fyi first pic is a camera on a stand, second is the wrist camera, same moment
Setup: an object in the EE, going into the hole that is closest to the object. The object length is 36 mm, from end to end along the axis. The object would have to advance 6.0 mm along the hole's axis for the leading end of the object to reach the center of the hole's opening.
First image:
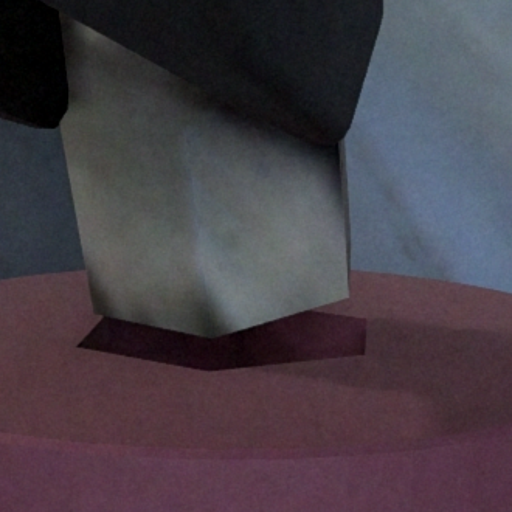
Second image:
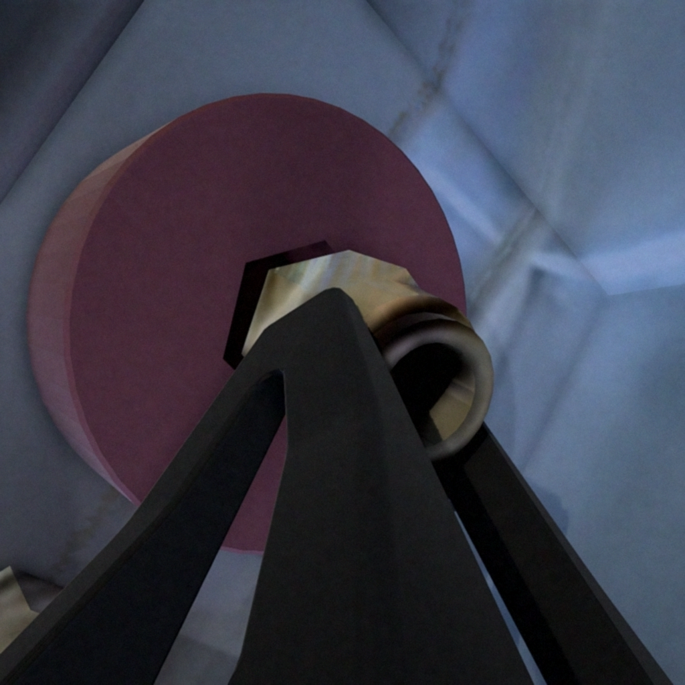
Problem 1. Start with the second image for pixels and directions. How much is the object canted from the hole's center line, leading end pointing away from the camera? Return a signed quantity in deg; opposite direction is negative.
7.2
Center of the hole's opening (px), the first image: [228, 332]
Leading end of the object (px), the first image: [226, 276]
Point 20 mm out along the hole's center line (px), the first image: [229, 137]
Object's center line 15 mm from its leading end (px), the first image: [209, 134]
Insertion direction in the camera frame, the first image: [-0.01, 0.93, 0.36]
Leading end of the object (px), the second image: [321, 330]
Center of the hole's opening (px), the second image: [304, 328]
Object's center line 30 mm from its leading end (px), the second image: [407, 383]
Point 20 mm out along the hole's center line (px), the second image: [369, 335]
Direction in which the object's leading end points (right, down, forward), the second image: [-0.43, -0.26, 0.87]
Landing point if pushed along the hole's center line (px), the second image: [303, 328]
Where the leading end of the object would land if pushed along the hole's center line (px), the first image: [226, 332]
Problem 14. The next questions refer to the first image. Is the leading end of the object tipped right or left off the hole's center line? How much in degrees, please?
Right, 6.5°
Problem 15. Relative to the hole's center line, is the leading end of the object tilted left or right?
Right
